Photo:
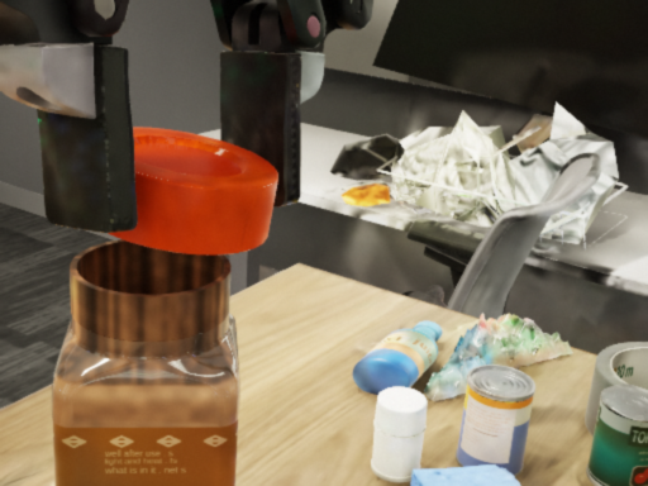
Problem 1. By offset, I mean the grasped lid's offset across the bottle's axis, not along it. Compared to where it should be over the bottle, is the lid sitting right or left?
right
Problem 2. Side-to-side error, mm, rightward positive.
5.1 mm
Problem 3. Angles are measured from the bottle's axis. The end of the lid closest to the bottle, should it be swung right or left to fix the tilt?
It should be swung right.
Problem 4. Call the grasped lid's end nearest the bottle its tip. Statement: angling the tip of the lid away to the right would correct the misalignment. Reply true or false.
true
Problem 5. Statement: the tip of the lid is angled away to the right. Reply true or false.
false
